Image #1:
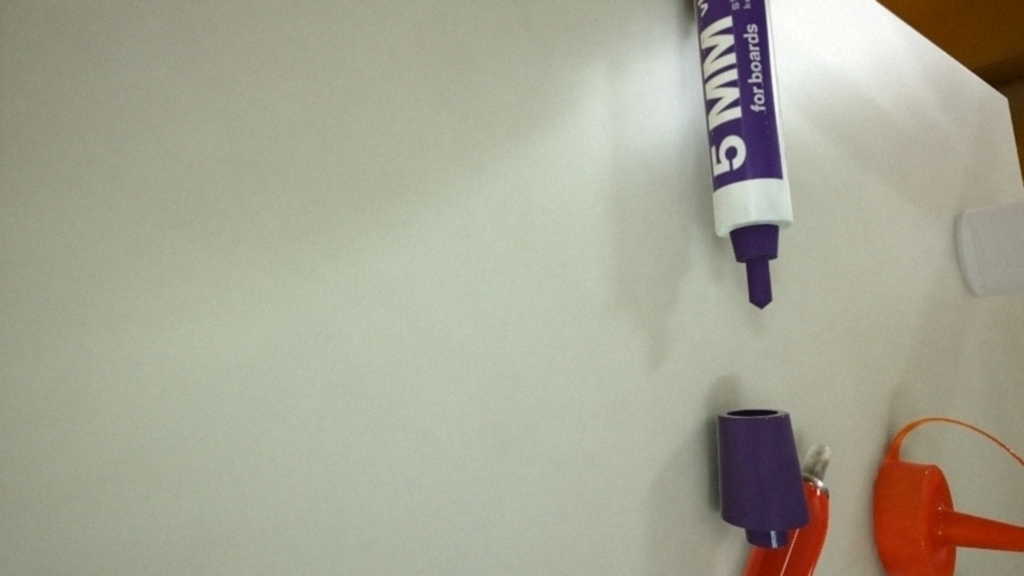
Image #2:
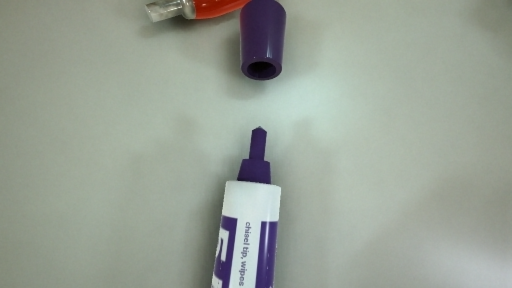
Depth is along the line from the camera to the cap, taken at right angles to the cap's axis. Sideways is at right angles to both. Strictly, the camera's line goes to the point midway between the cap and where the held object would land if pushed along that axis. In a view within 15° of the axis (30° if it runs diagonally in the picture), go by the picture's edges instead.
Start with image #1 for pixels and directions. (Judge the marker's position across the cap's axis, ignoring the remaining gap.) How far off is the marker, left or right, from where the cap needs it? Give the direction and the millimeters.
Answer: 4.8 mm right
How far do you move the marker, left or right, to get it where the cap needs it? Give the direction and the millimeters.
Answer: 4.8 mm left
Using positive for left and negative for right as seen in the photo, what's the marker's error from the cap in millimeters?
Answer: -4.8 mm
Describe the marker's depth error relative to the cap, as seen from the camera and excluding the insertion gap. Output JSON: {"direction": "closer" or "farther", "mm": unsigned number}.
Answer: {"direction": "closer", "mm": 1.0}
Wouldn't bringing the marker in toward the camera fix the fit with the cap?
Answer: No
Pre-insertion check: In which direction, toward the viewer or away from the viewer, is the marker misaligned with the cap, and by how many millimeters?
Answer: Toward the viewer, 1.0 mm
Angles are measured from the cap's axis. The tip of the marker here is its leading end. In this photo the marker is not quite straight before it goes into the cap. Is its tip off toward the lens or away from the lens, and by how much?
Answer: Toward the lens, 4°
